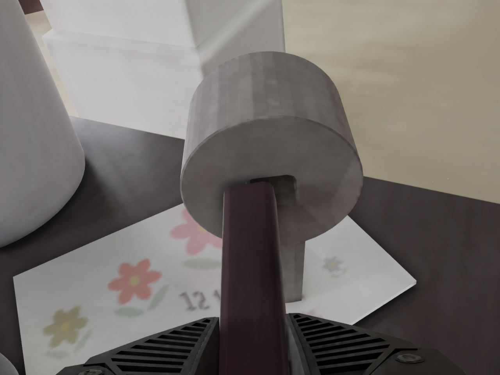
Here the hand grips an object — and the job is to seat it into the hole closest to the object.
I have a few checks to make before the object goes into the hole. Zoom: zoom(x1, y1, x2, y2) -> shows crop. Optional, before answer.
zoom(130, 115, 390, 375)
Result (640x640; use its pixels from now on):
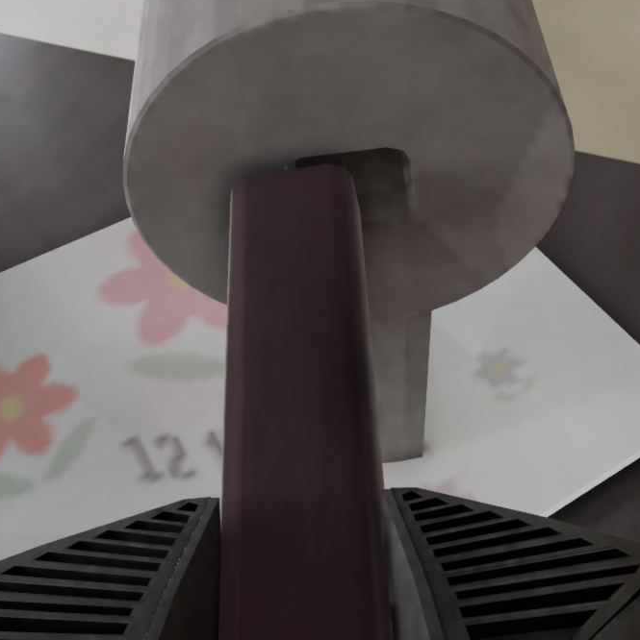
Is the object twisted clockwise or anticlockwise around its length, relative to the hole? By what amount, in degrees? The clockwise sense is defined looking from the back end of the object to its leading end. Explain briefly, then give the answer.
Across its leading end, its midline runs from [236, 212] to [356, 194]
Matched to the hole, that would run from [235, 210] to [356, 196]
So it's rolled about 3° anticlockwise
Answer: 3° anticlockwise
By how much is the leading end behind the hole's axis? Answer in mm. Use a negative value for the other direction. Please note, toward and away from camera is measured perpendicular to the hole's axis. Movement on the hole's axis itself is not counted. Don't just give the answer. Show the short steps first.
Leading end at [296, 203], hole at [348, 188]
Gap along the axis ≈ 2.5 mm
Pushed straight in, it lands at [295, 193]
Its miss has a component of 0.5 px away from the viewer
Scale that way ≈ 4.14 px/mm
Offset = 0.5 / 4.14 = 0.1 mm
Answer: +0.1
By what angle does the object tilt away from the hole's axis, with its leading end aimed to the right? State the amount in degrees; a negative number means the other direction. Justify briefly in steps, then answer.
Leading end at [296, 203]
50 mm back along its center line: [303, 461]
If it were straight, that would be at [307, 463]
The difference has a component of 3.6 px to the left
At about 7.32 px/mm, that's 3.6 / 7.32 = 0.5 mm
Its back end leans asin(0.5 / 50) = 1° that way, so its leading end points to the right
Answer: +1
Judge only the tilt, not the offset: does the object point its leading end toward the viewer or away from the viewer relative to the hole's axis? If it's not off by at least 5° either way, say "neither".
neither
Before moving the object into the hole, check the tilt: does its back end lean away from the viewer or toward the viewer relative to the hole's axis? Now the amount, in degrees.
1° toward
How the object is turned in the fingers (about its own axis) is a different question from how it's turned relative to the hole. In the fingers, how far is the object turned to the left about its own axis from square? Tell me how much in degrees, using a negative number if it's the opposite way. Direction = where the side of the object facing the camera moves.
+8
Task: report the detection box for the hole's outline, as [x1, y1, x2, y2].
[281, 147, 414, 227]
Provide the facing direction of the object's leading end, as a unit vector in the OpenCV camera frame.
[-0.02, -0.69, 0.72]
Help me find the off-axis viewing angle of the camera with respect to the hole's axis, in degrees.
45
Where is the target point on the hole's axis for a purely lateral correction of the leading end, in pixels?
[349, 199]
